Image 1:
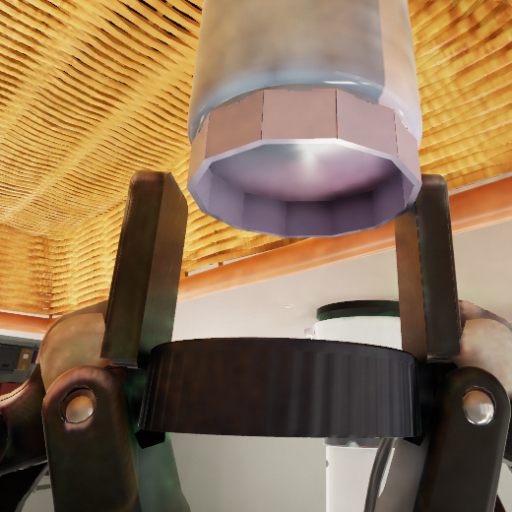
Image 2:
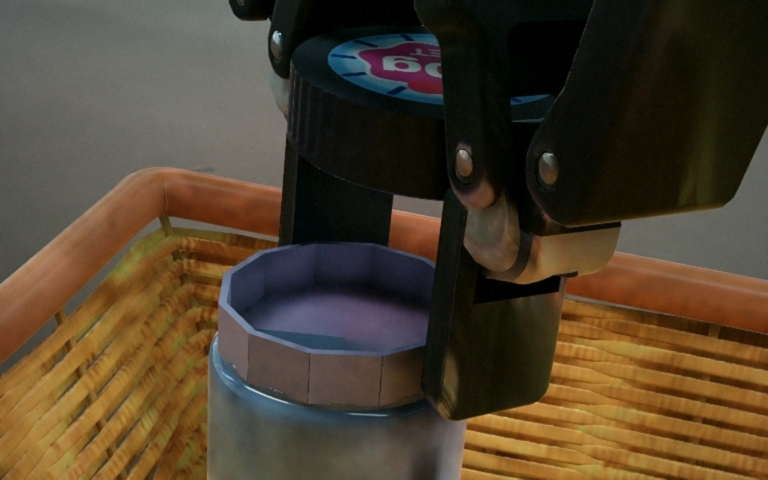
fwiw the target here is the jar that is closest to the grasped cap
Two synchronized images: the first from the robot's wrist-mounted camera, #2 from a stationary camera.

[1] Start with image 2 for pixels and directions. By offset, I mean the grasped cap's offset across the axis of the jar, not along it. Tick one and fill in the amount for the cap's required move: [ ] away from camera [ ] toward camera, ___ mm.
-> Toward camera, 5 mm
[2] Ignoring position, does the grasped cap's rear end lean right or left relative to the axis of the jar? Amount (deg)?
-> 1° right
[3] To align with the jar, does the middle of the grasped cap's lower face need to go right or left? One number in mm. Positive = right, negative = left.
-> -14
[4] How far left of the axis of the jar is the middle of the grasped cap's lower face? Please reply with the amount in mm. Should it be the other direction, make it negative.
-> -14
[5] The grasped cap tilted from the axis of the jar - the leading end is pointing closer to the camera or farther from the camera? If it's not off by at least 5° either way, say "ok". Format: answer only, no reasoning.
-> ok
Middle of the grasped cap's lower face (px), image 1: [285, 355]
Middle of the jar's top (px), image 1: [304, 199]
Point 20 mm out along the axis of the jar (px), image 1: [303, 299]
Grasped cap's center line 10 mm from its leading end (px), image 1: [283, 410]
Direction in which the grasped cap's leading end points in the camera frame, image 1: [0.02, -0.91, 0.42]
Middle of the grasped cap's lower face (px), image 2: [436, 142]
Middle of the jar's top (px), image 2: [345, 292]
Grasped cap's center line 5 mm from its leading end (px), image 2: [439, 115]
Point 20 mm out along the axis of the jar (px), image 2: [351, 189]
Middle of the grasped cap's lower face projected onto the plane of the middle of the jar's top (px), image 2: [422, 287]
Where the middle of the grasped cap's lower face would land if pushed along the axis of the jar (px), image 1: [289, 225]
